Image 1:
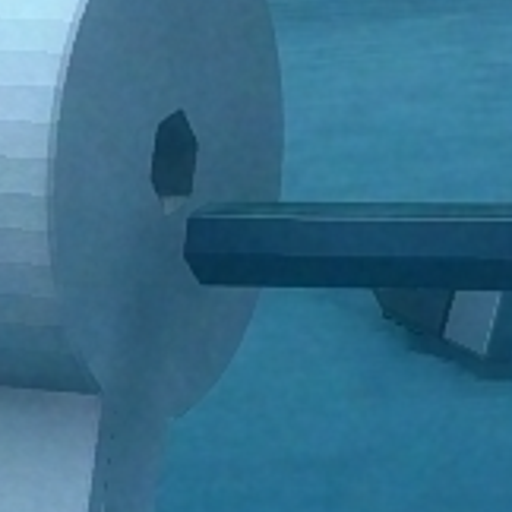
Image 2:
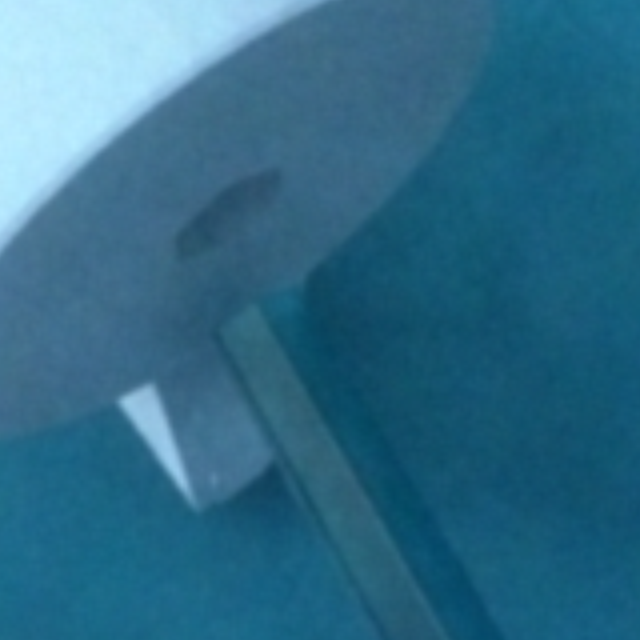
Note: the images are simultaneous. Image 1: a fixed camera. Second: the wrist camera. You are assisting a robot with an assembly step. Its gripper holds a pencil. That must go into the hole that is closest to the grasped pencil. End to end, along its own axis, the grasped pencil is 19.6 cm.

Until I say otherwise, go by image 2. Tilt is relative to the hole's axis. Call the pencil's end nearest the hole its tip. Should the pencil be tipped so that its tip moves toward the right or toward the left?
Its tip should move toward the left.
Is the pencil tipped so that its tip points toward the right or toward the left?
Its tip points toward the right.
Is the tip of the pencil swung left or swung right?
It's swung right.
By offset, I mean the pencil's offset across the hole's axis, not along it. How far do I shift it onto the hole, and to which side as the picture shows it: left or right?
3.1 mm to the right
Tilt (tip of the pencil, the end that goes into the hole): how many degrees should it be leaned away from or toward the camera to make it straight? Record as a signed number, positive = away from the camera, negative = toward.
-3°
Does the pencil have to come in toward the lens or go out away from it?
in
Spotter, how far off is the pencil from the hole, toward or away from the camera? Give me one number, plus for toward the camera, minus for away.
-7.6 mm
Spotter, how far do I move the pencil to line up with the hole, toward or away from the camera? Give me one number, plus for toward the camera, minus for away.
+7.6 mm
